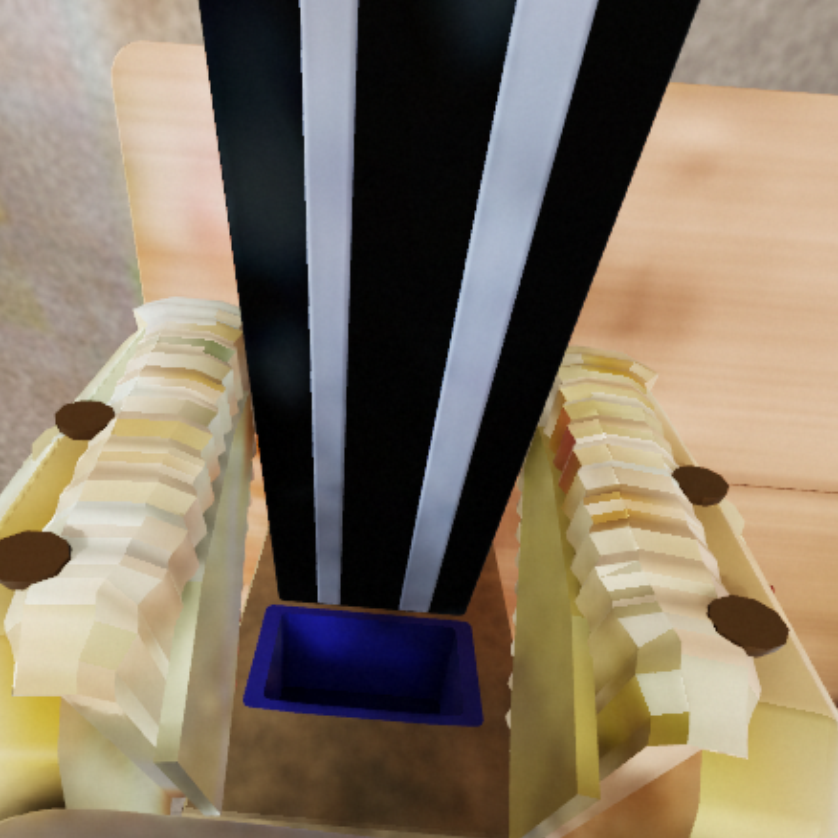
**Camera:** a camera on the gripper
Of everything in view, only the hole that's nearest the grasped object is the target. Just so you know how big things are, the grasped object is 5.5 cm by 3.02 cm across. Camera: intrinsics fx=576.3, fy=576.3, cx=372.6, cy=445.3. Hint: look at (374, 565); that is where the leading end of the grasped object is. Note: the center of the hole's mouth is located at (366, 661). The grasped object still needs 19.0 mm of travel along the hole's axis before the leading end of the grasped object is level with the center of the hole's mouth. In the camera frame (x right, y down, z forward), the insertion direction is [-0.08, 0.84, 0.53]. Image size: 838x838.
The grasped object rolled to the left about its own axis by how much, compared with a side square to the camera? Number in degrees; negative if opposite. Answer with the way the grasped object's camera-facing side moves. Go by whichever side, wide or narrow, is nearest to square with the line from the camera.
-2.2
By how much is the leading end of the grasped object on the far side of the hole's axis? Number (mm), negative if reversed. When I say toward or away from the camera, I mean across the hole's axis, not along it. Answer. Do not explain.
20.2
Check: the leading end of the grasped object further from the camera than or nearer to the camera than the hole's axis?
Further
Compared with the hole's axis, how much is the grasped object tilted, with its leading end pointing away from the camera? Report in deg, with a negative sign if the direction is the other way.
15.4
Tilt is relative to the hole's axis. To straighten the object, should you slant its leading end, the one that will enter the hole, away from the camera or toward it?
toward
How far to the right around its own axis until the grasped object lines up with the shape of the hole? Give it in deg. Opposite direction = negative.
0.2
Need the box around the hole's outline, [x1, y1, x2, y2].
[262, 612, 464, 717]
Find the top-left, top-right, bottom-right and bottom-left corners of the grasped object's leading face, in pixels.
(293, 518), (461, 533), (465, 618), (277, 602)
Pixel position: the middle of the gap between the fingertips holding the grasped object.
(396, 352)
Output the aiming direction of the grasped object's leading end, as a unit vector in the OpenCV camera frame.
[-0.06, 0.67, 0.74]
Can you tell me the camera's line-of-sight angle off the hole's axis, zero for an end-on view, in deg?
37.4
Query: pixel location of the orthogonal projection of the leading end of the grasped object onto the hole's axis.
(371, 617)
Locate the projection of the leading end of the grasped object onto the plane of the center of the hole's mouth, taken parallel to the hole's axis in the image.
(370, 608)
